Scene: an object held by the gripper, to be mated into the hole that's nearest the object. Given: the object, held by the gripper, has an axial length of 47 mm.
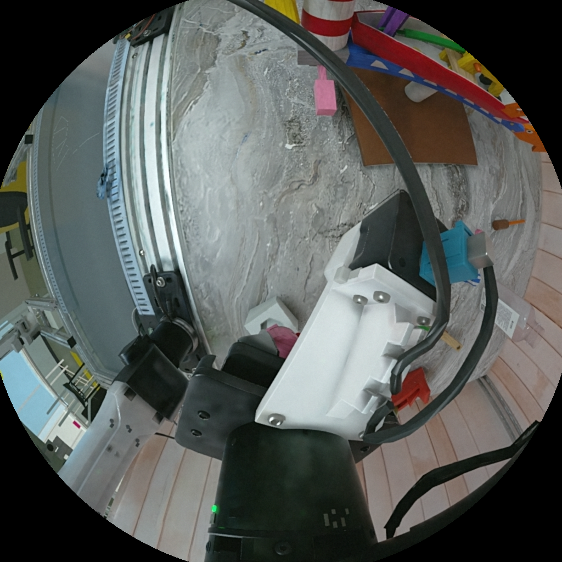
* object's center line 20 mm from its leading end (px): (280, 344)
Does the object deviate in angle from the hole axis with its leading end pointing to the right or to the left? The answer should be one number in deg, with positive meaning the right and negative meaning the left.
-2
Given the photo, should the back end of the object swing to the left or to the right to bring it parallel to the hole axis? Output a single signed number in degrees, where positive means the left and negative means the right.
2
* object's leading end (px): (278, 338)
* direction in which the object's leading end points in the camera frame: [-0.13, -0.02, 0.99]
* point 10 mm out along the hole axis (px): (273, 334)
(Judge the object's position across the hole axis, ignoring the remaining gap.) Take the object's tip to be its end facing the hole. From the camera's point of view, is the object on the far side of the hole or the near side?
The near side
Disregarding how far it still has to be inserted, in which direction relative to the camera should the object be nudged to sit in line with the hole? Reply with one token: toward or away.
away
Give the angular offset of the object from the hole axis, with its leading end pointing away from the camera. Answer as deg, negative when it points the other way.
0
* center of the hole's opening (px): (273, 331)
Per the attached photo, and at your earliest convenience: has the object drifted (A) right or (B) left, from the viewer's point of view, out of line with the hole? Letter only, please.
A
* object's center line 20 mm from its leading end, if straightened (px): (280, 345)
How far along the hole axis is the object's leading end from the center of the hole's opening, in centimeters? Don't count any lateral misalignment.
Can't tell exactly from this far: roughly 3.10 to 5.60 cm. A closer look would help.
